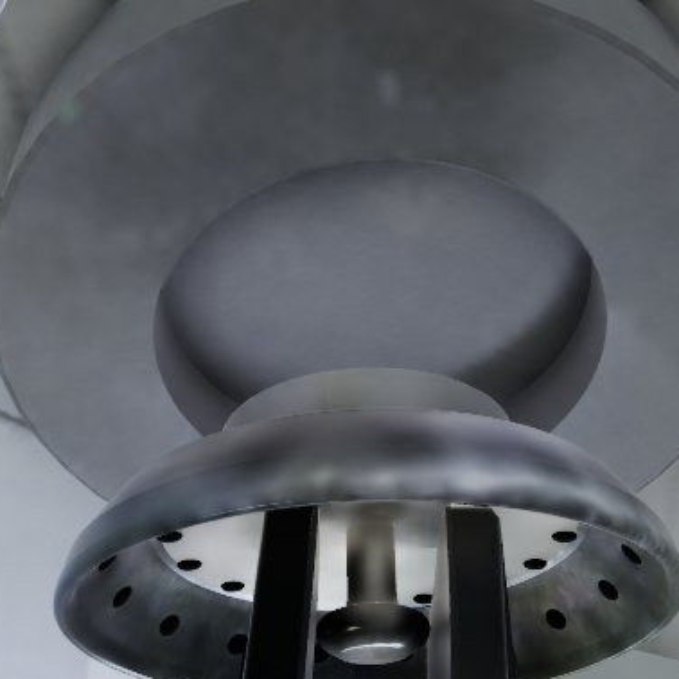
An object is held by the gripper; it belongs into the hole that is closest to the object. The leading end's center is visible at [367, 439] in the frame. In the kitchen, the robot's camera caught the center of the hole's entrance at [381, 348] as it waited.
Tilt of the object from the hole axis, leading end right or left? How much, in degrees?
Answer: 1° right

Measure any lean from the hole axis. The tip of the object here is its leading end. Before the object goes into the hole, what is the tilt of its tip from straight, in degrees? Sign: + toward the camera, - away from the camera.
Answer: +16°

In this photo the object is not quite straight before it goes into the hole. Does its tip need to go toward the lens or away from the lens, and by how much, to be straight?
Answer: Away from the lens, 16°

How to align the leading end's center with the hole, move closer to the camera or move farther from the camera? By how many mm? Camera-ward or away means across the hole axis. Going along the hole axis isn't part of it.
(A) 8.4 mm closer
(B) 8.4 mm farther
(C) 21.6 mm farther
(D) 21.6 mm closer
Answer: B

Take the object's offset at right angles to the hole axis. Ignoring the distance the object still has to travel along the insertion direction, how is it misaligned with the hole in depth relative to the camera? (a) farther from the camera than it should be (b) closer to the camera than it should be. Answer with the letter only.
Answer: b

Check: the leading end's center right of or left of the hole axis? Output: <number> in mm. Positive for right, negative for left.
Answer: -3.0

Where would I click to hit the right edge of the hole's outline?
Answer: [606, 334]

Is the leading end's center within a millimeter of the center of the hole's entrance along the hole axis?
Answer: No

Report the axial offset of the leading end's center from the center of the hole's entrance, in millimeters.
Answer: 27.5

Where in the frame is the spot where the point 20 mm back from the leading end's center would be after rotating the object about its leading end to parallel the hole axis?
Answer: [373, 555]

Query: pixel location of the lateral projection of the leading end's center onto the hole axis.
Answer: [390, 477]
